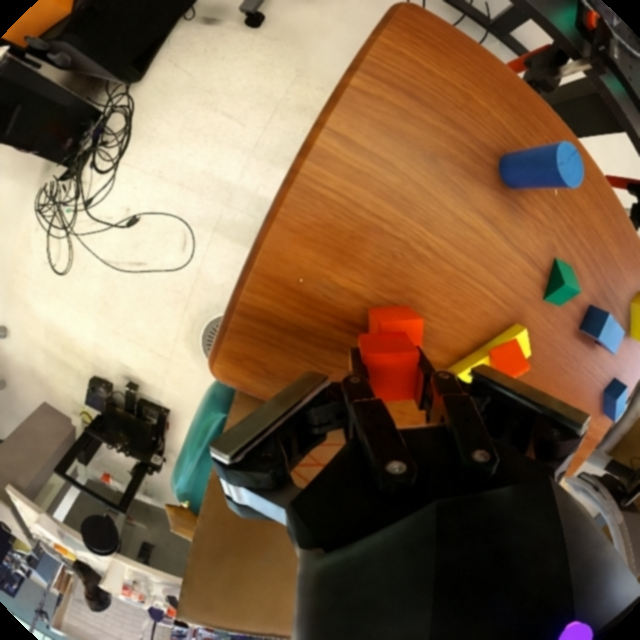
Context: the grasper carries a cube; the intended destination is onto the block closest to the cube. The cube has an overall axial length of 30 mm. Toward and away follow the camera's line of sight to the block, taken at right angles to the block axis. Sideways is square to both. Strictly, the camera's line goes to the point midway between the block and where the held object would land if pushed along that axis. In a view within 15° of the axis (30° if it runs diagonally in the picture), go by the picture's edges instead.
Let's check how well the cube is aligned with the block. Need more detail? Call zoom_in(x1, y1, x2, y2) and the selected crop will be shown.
zoom_in(320, 290, 450, 420)
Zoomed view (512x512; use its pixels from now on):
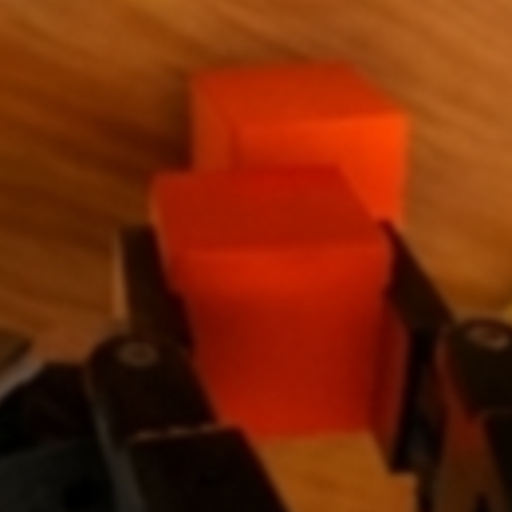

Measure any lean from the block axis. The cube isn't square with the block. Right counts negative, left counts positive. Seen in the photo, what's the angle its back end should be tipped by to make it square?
-4°

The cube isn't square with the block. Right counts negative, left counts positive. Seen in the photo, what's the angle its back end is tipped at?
4°

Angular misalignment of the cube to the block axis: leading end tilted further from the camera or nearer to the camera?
Further

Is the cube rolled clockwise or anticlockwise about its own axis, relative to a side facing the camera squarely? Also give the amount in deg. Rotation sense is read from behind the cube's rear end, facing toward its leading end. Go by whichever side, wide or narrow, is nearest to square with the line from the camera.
Clockwise, 19°

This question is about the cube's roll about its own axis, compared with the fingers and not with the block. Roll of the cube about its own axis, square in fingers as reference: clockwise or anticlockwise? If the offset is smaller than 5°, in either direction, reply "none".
none

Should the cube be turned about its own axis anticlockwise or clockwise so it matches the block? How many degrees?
0°

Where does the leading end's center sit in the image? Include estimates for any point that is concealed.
(244, 254)

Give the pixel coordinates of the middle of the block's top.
(321, 209)

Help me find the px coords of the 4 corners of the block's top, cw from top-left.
(233, 129), (410, 112), (398, 282), (232, 303)

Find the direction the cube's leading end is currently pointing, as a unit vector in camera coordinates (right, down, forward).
[0.04, -0.30, 0.95]

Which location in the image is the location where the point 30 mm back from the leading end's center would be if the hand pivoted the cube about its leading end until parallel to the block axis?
(303, 353)

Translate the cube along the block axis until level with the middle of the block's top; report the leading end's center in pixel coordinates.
(239, 246)

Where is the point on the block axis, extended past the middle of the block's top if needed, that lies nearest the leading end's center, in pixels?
(327, 217)

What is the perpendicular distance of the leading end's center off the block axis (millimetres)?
14.2 mm
